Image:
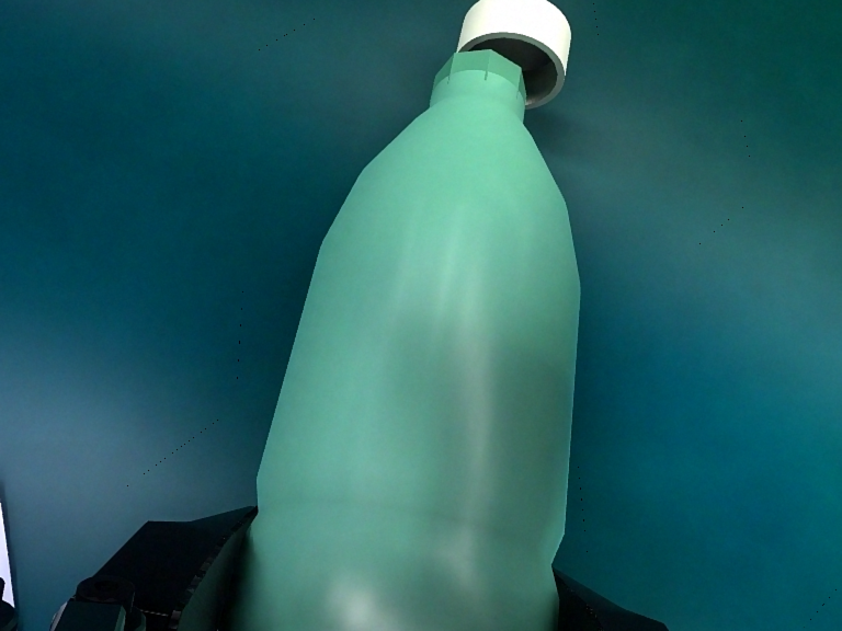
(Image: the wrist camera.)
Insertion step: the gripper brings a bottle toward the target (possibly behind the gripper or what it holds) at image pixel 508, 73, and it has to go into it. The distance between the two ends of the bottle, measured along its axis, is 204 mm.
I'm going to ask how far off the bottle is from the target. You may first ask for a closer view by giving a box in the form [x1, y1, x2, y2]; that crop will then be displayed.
[240, 0, 740, 500]
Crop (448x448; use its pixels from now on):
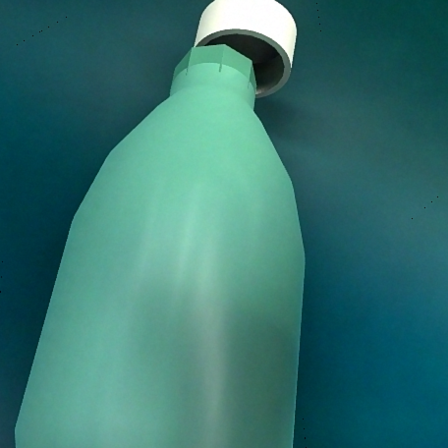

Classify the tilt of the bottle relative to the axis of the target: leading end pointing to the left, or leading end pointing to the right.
Left

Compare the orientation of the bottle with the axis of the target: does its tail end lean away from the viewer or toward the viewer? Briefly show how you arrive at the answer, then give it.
If it were straight, the bottle would be seen about 50° from end-on
It's seen about 44° from end-on
Its tail end leans 50 - 44 = 6° toward the viewer, so its leading end points away from the viewer
Final answer: Toward
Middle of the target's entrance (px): [240, 66]
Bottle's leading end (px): [215, 76]
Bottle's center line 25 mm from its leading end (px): [205, 139]
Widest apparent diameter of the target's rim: 87 px
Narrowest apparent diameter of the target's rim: 60 px
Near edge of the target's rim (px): [247, 34]
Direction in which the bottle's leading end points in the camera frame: [0.16, -0.86, 0.48]
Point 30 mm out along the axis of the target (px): [224, 147]
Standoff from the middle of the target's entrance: 5.5 mm
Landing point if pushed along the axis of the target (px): [218, 62]
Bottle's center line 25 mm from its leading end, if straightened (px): [201, 145]
